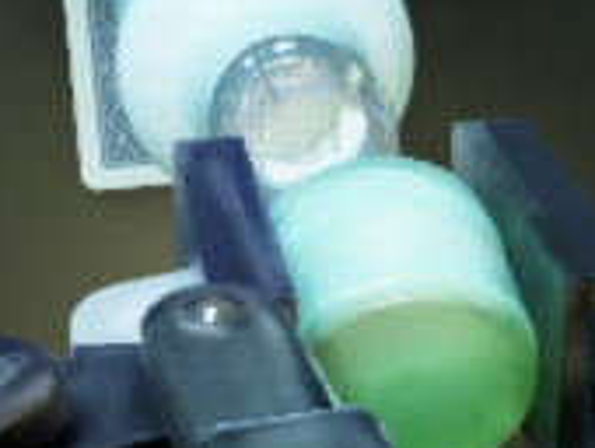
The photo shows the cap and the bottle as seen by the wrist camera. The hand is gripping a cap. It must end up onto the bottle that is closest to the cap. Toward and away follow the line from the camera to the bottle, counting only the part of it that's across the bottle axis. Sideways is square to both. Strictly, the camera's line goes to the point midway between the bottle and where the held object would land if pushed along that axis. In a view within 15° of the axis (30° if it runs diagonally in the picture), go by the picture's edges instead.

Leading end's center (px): (367, 262)
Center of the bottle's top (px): (320, 168)
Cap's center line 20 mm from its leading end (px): (408, 388)
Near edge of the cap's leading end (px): (313, 170)
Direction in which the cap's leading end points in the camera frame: [-0.01, -0.53, 0.85]
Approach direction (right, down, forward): [0.03, -0.26, 0.97]
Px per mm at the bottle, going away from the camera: 8.0
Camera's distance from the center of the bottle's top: 19.6 cm
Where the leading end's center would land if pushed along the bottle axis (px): (324, 181)

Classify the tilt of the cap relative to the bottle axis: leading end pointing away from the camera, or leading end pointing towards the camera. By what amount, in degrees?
Towards, 16°

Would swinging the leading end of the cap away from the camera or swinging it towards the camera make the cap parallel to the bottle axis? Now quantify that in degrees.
Away, 16°

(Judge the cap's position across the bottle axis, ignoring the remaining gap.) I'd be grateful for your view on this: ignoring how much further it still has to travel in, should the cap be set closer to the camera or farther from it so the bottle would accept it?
closer

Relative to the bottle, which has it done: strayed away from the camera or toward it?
away
